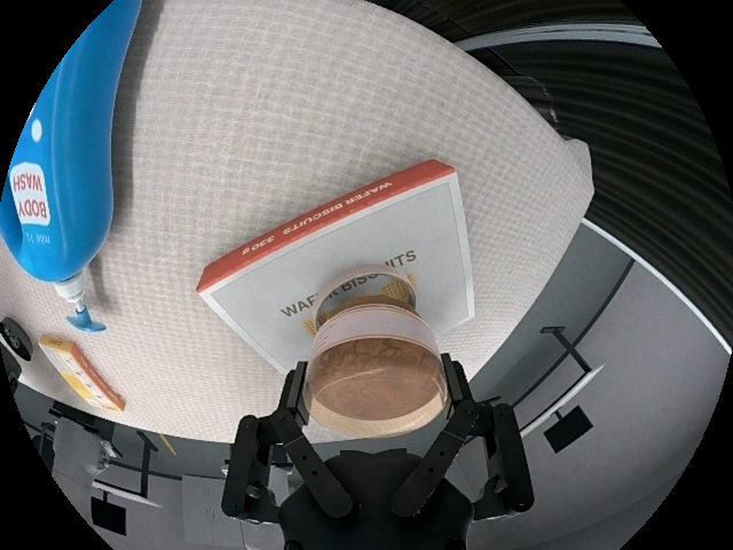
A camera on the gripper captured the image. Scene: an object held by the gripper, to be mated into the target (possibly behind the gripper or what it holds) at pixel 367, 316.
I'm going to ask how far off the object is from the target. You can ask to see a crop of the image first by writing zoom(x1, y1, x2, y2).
zoom(250, 240, 460, 450)
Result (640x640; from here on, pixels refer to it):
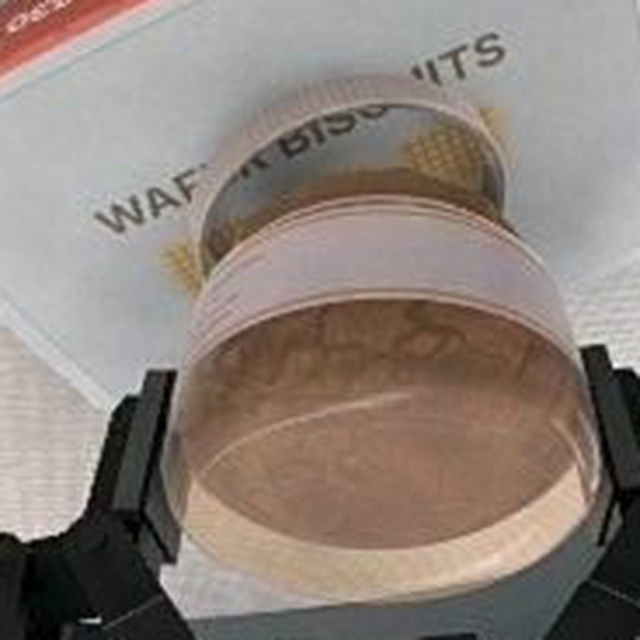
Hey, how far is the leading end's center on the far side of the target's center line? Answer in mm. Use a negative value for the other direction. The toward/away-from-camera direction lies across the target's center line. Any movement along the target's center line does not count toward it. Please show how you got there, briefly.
Leading end at [377, 297], target at [358, 233]
Gap along the axis ≈ 18.6 mm
Pushed straight in, it lands at [356, 244]
Its miss has a component of 9.7 px away from the camera
Scale that way ≈ 2.63 px/mm
Offset = 9.7 / 2.63 = 3.7 mm
So: 3.7
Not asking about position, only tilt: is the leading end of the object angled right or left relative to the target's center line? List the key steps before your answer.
Leading end at [377, 297]
50 mm back along its center line: [381, 469]
If it were straight, that would be at [448, 475]
The difference has a component of 58.7 px left
At about 5.06 px/mm, that's 58.7 / 5.06 = 11.6 mm
Its rear end leans asin(11.6 / 50) = 13° that way, so its leading end points right
So: Right
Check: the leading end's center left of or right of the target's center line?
Left
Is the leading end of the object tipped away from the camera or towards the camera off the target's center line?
Away
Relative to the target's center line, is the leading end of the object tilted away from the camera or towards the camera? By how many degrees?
11 degrees away
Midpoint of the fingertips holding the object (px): [376, 373]
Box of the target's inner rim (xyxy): [206, 108, 498, 331]
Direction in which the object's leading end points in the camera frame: [0.01, -0.48, 0.88]
